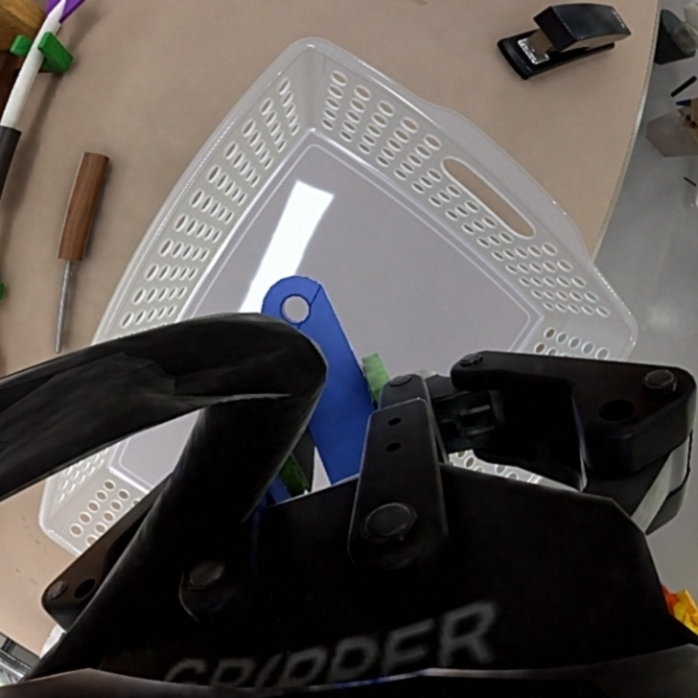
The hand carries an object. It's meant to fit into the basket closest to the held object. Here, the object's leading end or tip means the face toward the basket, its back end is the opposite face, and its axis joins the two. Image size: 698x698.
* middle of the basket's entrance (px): [316, 457]
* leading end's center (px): [338, 416]
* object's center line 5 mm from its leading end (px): [338, 420]
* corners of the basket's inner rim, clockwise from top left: [307, 44], [633, 334], [330, 665], [43, 527]
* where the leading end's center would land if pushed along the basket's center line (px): [338, 412]
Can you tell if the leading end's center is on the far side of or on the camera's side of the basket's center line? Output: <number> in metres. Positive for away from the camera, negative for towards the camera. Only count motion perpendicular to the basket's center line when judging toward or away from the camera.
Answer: -0.0191
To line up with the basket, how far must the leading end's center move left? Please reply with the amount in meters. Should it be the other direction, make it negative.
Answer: 0.0107
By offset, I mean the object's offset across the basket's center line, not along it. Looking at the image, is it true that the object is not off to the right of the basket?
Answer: No
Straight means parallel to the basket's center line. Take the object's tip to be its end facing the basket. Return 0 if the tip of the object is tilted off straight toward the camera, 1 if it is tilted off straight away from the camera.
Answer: 1
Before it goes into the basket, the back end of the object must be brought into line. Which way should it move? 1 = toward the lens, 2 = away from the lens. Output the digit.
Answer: 2
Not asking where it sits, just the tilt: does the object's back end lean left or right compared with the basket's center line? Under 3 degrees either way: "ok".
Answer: left
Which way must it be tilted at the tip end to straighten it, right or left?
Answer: left
